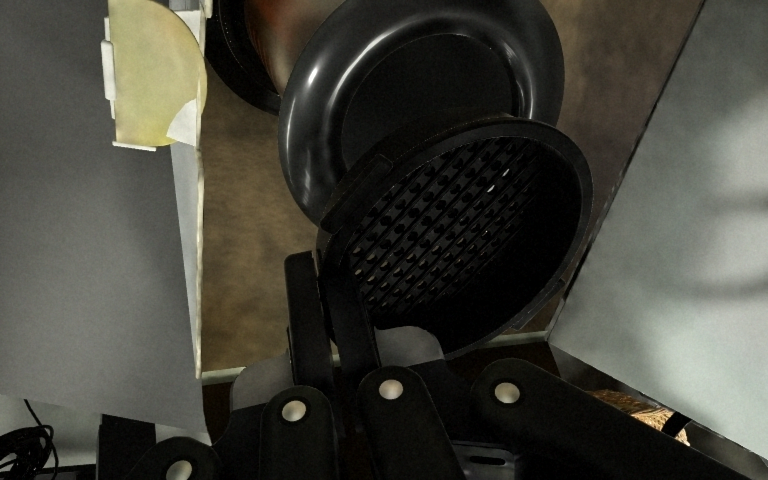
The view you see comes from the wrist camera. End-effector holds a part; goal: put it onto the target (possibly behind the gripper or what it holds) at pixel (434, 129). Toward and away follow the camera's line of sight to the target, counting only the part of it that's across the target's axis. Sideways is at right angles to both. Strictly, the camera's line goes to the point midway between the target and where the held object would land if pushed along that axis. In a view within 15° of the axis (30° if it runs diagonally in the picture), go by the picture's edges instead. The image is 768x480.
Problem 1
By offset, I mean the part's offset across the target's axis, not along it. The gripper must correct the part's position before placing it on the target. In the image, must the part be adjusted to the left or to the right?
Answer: To the right

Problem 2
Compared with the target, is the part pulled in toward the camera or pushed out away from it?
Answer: Pushed out

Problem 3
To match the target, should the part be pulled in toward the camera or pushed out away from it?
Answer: Pulled in

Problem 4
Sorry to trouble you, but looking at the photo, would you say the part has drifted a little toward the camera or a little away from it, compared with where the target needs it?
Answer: away
